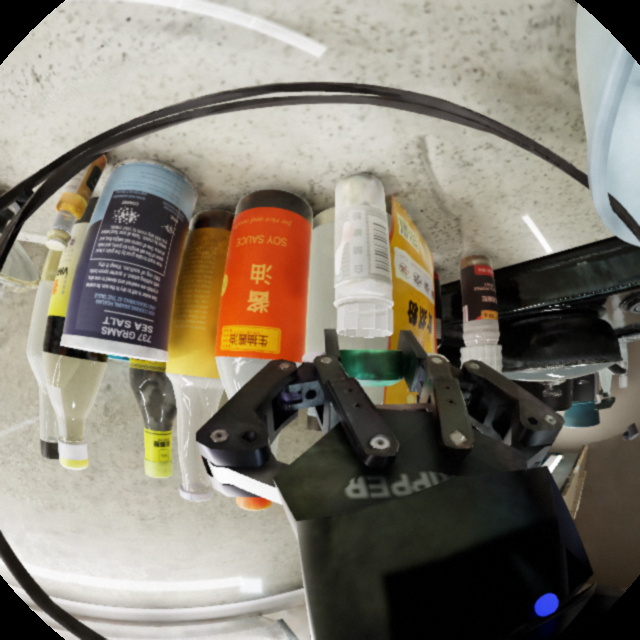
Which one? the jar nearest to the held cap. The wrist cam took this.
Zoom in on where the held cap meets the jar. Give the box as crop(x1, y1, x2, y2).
crop(290, 270, 440, 420)
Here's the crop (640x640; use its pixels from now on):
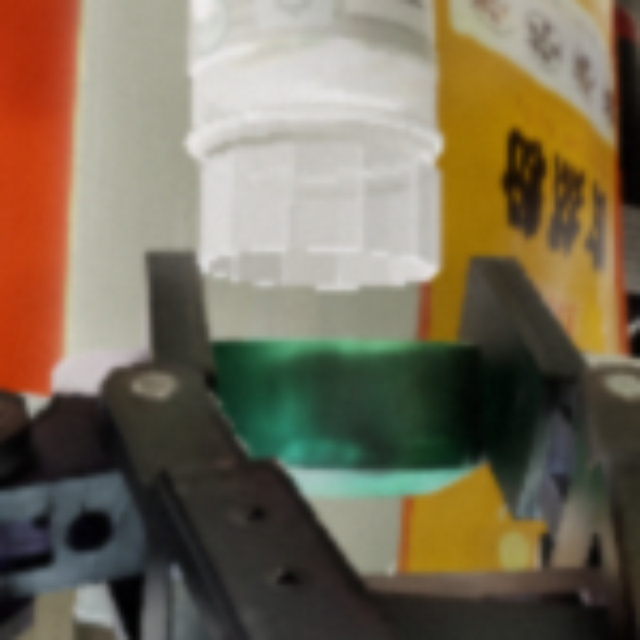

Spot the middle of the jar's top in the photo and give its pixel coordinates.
x=317, y=271

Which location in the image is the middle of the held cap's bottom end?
x=334, y=344

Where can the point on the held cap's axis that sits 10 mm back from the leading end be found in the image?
x=333, y=417

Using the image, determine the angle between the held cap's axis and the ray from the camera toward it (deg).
88

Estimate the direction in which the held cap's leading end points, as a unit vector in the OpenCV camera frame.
[0.03, -0.99, 0.14]

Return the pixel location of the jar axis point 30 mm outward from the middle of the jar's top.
x=311, y=476

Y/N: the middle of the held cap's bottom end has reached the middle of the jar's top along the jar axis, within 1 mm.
No

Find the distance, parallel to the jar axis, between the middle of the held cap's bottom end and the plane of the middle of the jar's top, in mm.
11.9 mm

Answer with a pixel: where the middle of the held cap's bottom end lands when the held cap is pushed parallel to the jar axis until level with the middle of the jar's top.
x=336, y=259

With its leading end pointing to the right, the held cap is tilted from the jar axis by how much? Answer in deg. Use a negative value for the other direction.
-1

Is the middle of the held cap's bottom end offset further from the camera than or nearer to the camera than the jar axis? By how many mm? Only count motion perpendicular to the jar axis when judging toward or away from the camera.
Can't tell exactly from this view: somewhere between 13.0 mm nearer and 4.0 mm further. I'd look again from closer, or from another side.

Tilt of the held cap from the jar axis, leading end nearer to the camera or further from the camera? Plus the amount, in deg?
4 degrees nearer

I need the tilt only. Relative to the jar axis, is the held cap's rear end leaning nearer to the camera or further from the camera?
Further
